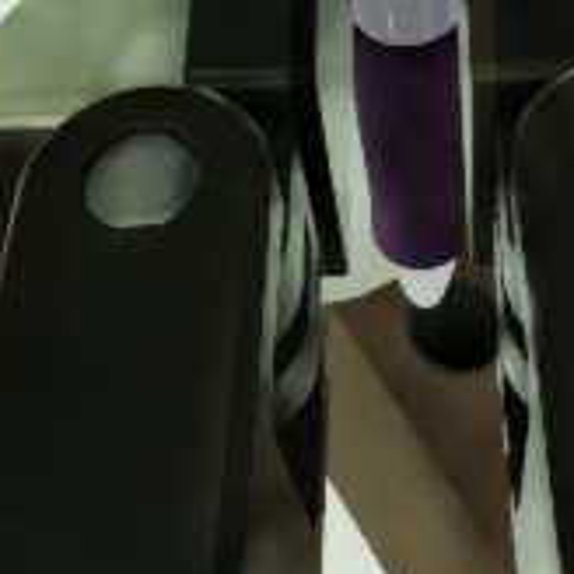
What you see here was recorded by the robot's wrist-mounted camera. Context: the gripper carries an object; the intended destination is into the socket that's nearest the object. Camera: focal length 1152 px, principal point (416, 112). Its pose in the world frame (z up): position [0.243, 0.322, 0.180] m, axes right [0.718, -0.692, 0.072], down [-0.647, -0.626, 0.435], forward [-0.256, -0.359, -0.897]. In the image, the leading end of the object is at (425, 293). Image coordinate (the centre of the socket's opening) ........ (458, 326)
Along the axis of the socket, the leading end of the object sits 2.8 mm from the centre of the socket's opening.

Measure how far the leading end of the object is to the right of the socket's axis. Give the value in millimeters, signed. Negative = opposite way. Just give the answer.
-5.2
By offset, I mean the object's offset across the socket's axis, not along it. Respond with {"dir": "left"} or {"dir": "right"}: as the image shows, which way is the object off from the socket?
{"dir": "left"}
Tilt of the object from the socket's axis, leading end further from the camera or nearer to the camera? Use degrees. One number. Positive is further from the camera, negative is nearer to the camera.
4
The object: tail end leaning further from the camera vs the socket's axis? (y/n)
No
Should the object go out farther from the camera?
No
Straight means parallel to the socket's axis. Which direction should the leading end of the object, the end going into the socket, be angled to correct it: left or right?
left
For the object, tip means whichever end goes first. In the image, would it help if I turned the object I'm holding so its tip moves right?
No
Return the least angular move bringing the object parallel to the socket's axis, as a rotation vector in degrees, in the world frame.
[2, 3, -8]
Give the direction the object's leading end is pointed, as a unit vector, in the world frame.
[-0.57, -0.70, -0.43]
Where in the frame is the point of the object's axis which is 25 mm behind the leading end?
(418, 181)
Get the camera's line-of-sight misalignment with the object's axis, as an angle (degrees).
29
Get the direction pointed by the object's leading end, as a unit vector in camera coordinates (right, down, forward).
[0.04, 0.62, 0.79]
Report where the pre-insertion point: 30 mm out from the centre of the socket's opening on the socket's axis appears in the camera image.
(501, 191)
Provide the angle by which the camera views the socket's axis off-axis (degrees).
30
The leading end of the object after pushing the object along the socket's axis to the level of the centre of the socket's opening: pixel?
(422, 304)
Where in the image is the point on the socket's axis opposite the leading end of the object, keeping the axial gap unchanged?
(462, 316)
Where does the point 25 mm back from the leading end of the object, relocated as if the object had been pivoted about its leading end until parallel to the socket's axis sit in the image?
(454, 178)
